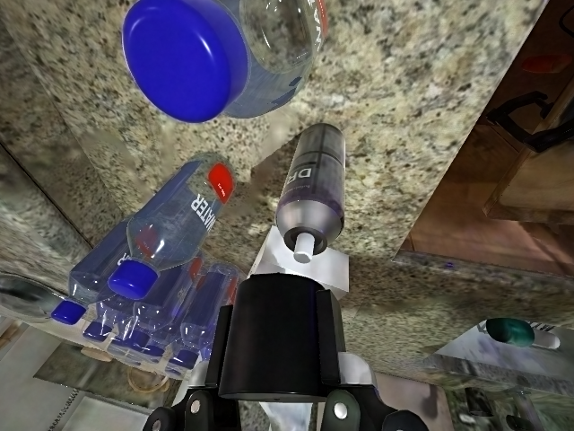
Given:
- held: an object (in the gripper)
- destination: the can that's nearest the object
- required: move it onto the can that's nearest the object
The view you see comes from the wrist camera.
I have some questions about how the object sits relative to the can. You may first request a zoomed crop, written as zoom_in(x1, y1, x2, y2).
zoom_in(200, 220, 380, 400)
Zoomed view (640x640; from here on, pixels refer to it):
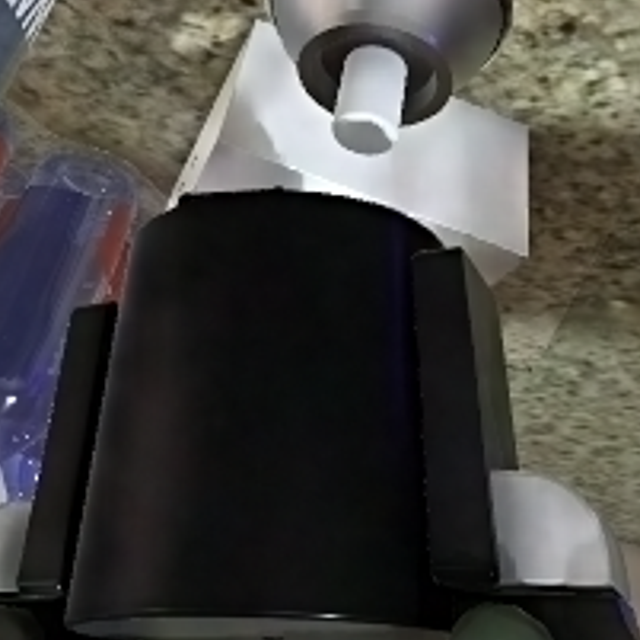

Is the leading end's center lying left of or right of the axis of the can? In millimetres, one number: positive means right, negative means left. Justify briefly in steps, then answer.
Leading end at [289, 265], can at [363, 138]
Gap along the axis ≈ 24.1 mm
Pushed straight on, it lands at [315, 143]
Its miss has a component of 45.8 px left
Scale that way ≈ 5.53 px/mm
Offset = 45.8 / 5.53 = 8.3 mm
=> -8.3

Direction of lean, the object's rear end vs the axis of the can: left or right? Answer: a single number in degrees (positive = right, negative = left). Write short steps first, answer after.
Leading end at [289, 265]
30 mm back along its center line: [280, 477]
If it were straight, that would be at [244, 468]
The difference has a component of 37.0 px right
At about 7.3 px/mm, that's 37.0 / 7.3 = 5.1 mm
Its rear end leans asin(5.1 / 30) = 10° that way, so its leading end points left
=> 10

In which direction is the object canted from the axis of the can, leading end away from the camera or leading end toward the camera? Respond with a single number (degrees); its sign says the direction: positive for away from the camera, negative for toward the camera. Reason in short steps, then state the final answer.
If it were straight, the object would be seen about 63° from end-on
It's seen about 67° from end-on
Its rear end leans 67 - 63 = 4° away from the camera, so its leading end points toward the camera
=> -4

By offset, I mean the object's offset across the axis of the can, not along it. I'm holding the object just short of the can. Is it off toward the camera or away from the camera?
It's off away from the camera.

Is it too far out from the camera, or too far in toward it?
Too far out from the camera, 4.6 mm.

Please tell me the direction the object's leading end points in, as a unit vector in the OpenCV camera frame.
[0.02, -0.75, 0.67]

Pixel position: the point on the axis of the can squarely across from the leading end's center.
[342, 263]
